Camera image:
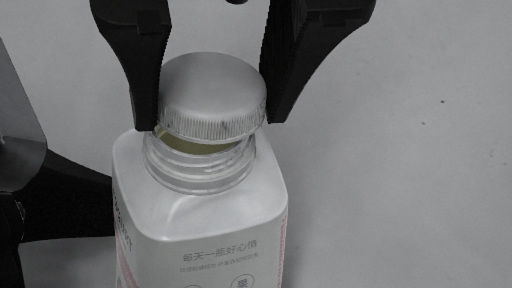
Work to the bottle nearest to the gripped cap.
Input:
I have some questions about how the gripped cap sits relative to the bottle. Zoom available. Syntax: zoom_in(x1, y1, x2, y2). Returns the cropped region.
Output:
zoom_in(80, 10, 320, 250)
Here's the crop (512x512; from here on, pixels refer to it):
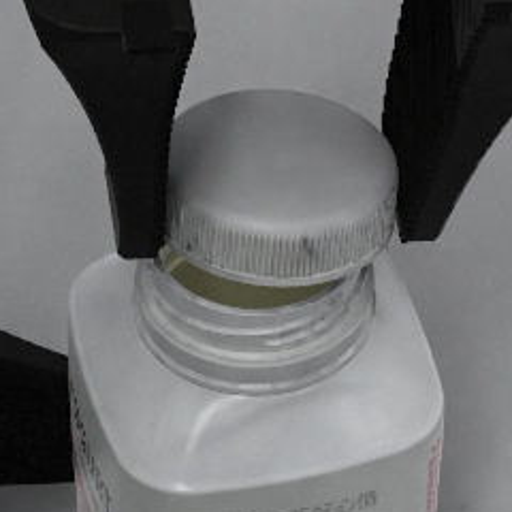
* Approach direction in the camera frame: [-0.03, 0.68, 0.73]
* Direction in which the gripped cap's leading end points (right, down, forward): [-0.08, 0.78, 0.62]
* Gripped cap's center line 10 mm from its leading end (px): (276, 162)
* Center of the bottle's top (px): (255, 235)
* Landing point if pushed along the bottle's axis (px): (272, 236)

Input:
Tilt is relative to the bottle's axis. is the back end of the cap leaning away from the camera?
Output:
yes
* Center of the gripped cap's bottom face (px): (272, 211)

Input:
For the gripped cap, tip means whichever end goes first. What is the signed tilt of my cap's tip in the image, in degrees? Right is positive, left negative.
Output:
-3°

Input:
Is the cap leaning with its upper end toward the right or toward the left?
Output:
Its upper end is leaning toward the right.
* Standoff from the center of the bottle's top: 5.8 mm
